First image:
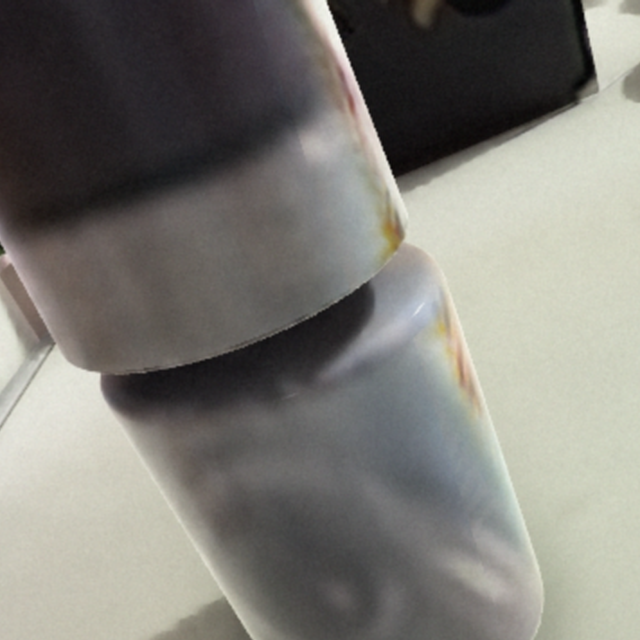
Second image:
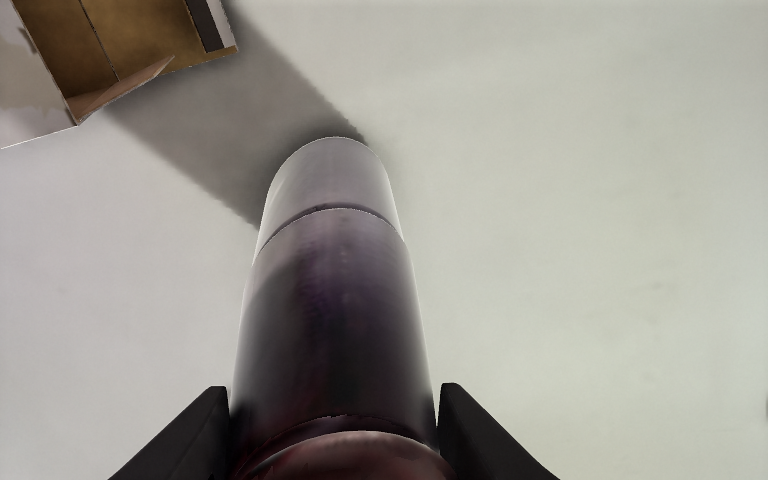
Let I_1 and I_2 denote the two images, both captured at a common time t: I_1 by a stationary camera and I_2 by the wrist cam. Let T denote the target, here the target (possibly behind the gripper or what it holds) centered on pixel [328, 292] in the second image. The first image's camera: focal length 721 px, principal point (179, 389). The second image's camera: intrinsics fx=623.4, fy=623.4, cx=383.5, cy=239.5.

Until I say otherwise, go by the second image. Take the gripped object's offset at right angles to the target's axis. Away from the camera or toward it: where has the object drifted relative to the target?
Toward it

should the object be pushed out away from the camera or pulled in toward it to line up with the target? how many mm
pushed out away from the camera, 1.8 mm

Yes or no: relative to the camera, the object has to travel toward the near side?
No
